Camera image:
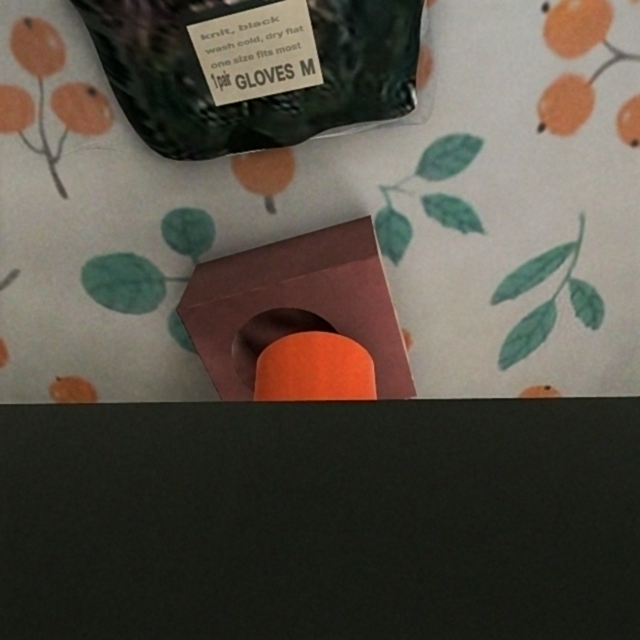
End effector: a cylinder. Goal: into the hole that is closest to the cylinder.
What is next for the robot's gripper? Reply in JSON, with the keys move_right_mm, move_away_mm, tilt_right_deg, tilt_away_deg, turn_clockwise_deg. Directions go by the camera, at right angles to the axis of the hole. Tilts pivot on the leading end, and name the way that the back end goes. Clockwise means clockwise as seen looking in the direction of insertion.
{"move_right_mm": -10.3, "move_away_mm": 2.8, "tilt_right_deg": -2, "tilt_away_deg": -18, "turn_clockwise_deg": 0}
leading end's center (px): [315, 367]
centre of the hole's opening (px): [289, 358]
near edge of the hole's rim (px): [291, 307]
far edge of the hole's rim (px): [287, 404]
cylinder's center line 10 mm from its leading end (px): [315, 390]
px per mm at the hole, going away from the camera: 2.1
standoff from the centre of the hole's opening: 9 mm
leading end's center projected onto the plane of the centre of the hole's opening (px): [315, 354]
